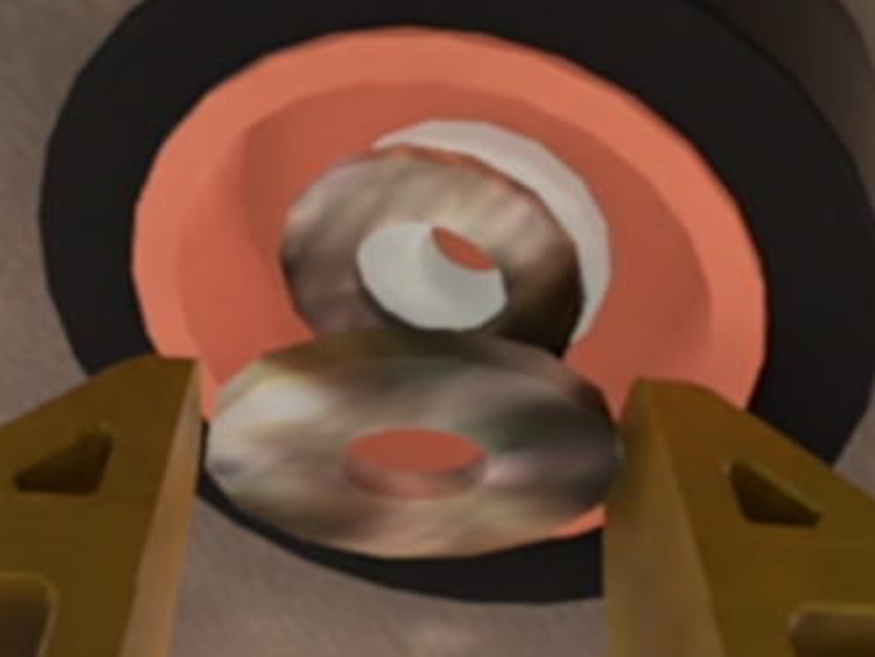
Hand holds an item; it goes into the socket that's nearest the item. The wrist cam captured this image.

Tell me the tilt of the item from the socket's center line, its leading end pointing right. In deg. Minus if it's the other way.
-16.8

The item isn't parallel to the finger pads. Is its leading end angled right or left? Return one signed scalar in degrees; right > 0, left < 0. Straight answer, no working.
0.0

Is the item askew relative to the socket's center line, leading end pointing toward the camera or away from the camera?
Toward

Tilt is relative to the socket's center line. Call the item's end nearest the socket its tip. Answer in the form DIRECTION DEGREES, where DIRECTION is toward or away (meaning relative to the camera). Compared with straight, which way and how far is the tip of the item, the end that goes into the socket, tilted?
toward 12.0

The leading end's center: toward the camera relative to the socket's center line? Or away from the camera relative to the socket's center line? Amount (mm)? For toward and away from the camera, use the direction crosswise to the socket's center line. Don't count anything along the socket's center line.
Away, 0.9 mm

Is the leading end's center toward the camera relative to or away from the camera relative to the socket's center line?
Away
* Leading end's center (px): [414, 436]
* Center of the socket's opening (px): [433, 311]
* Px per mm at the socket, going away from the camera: 9.3
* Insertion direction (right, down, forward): [0.23, -0.48, 0.85]
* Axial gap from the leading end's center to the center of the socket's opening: 11.9 mm
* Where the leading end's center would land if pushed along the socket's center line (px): [454, 328]
